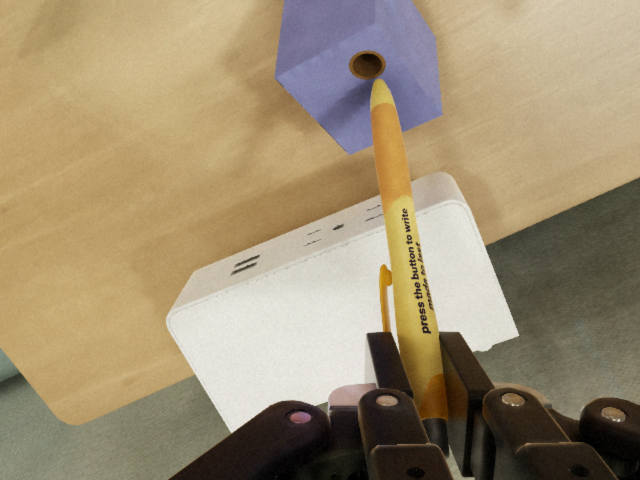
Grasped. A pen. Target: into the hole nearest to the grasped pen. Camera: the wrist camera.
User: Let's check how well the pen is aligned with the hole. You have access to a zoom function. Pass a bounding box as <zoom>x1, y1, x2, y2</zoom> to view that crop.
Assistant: <zoom>310, 20, 440, 150</zoom>
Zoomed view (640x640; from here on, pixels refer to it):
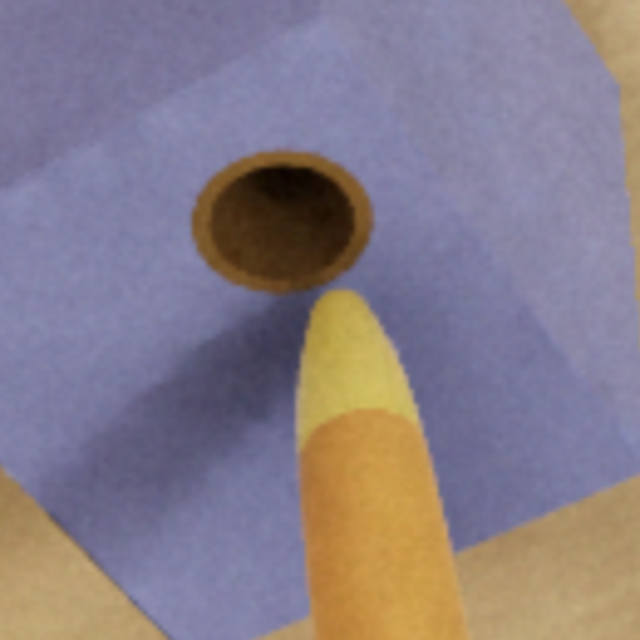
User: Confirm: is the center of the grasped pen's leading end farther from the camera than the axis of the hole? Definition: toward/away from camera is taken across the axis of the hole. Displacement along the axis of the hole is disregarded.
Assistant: Yes
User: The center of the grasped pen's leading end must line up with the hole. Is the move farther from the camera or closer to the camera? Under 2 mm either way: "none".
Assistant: Closer
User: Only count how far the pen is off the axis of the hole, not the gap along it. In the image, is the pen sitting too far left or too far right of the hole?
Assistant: Right
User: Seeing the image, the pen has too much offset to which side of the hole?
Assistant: The right
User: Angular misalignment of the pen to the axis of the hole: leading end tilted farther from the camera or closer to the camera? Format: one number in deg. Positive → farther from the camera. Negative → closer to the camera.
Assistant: 0.9
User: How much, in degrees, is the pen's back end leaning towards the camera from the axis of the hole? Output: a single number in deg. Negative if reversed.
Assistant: 0.9
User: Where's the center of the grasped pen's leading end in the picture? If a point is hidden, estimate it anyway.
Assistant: [339, 307]
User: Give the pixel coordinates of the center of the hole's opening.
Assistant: [281, 223]
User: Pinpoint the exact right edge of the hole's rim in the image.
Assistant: [355, 221]
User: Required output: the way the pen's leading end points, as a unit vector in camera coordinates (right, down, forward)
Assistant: [-0.05, -0.82, 0.57]
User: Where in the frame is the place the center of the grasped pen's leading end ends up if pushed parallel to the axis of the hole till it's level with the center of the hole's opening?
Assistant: [338, 280]
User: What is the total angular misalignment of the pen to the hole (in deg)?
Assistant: 5.4°
